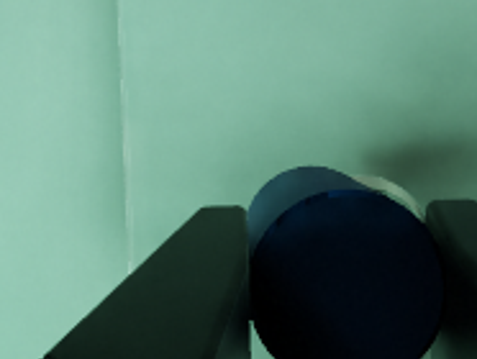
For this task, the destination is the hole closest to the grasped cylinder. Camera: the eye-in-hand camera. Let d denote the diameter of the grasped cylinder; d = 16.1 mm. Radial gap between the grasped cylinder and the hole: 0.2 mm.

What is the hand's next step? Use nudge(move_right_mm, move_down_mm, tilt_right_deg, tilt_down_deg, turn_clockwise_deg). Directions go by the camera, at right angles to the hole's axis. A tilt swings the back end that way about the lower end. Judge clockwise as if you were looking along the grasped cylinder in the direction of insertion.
nudge(5.4, 0.0, -8, -9, 0)
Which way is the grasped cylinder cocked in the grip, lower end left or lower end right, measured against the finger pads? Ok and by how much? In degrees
0°
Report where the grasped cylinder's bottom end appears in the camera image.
[311, 233]
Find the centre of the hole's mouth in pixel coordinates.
[362, 240]
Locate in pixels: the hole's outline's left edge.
[297, 241]
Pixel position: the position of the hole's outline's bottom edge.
[363, 307]
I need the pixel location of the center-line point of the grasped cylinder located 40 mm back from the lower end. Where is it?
[338, 276]
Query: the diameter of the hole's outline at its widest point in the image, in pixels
131 px
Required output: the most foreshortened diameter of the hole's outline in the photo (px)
128 px
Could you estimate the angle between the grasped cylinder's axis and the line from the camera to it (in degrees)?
6°
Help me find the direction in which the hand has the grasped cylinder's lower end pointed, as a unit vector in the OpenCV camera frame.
[0.00, -0.02, 1.00]
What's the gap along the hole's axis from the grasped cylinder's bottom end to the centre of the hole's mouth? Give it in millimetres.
Unclear when looking along the axis: roughly 7 to 24 mm. A look from the side would settle it.
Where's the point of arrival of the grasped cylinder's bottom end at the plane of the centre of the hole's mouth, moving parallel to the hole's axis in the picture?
[320, 241]
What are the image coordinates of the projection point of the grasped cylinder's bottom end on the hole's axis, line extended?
[357, 233]
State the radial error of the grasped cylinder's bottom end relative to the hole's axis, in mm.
5.4 mm
